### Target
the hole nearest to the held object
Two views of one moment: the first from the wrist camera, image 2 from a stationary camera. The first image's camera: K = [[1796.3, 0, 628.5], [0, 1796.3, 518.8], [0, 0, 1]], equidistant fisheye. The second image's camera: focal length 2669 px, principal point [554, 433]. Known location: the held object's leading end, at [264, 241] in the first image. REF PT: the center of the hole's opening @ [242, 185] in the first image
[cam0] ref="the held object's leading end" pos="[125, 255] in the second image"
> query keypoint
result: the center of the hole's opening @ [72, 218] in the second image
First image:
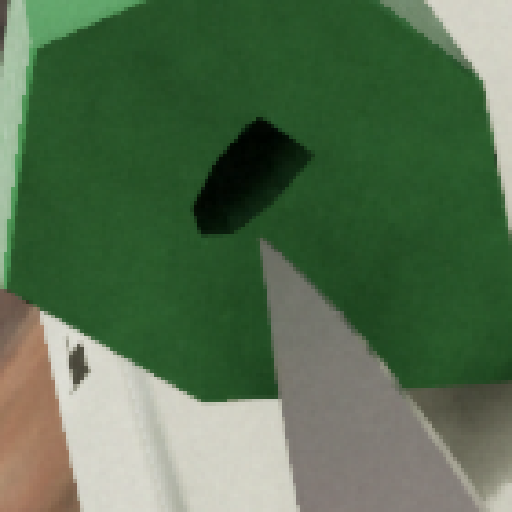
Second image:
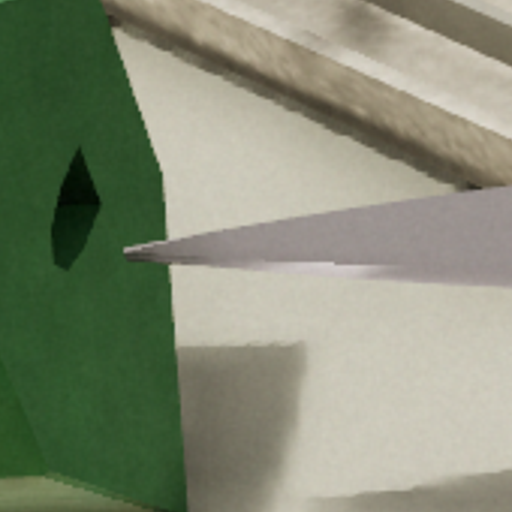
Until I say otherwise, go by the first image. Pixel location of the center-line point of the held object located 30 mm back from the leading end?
[351, 465]
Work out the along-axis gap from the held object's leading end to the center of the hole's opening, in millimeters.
4.0 mm
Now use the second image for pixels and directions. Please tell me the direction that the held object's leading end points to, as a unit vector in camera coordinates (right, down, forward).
[-0.97, 0.02, 0.23]
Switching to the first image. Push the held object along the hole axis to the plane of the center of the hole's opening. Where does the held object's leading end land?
[255, 217]
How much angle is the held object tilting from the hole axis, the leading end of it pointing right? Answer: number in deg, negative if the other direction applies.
0
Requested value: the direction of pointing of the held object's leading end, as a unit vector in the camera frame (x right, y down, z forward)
[-0.34, -0.59, 0.73]
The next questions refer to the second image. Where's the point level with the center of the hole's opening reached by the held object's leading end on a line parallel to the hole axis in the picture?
[76, 257]
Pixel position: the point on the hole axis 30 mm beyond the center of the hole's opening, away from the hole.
[448, 201]
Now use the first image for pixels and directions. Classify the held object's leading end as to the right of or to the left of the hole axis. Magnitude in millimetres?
0.0 mm
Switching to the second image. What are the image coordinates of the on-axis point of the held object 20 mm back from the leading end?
[374, 245]
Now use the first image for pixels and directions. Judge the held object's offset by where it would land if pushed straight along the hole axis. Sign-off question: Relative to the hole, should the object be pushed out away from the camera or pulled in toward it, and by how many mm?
In toward the camera, 3.1 mm
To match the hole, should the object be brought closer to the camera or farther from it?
Closer
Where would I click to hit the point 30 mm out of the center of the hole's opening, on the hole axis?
[323, 393]
